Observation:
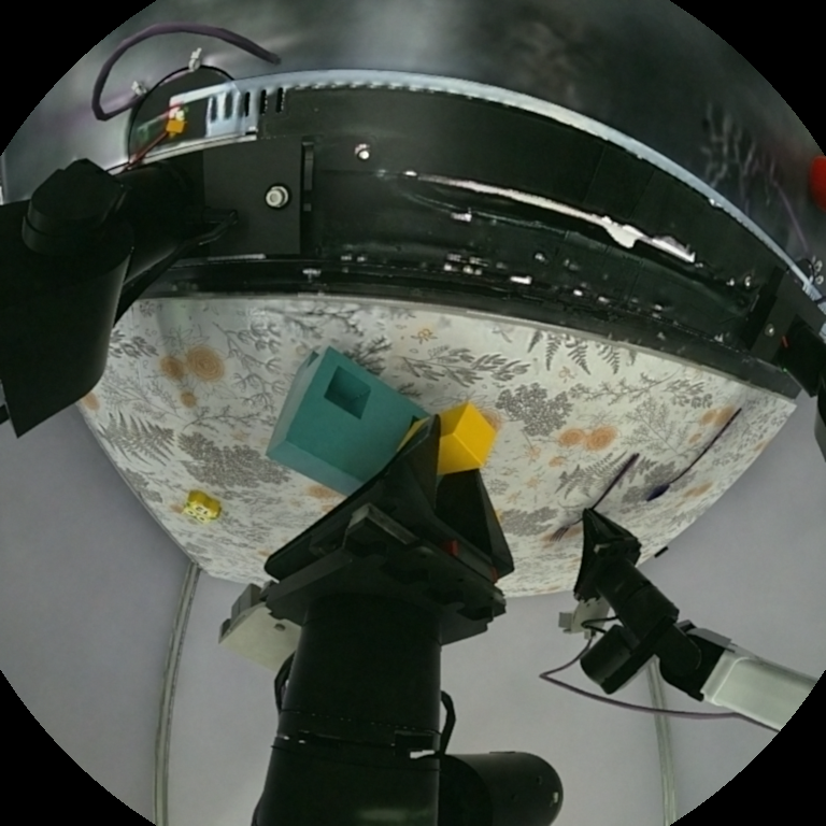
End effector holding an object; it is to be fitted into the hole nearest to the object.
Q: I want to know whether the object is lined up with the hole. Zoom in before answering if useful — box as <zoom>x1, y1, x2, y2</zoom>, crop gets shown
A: <zoom>330, 320, 540, 530</zoom>
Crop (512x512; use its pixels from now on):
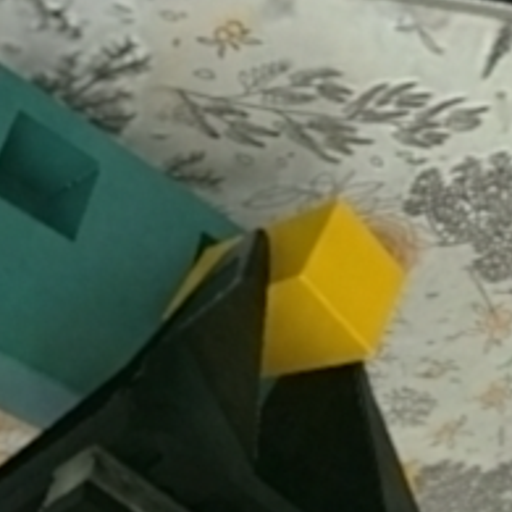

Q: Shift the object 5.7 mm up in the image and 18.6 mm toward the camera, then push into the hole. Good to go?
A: Not yet. That move goes the wrong way. Swing the object's back end 2.1 degrees up in the image and 4.0 degrees away from the camera, pivoting on its leading end. Roll it 14.9 degrees counterclockwise, as seen from its back end. Shift the object 5.7 mm up in the image and 18.6 mm away from the camera. Then guide it straight in.
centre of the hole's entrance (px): (228, 290)
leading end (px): (217, 316)
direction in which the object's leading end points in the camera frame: [-0.60, 0.25, 0.76]
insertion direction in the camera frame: [-0.63, 0.30, 0.71]
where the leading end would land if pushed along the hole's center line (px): (189, 325)
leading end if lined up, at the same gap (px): (256, 279)
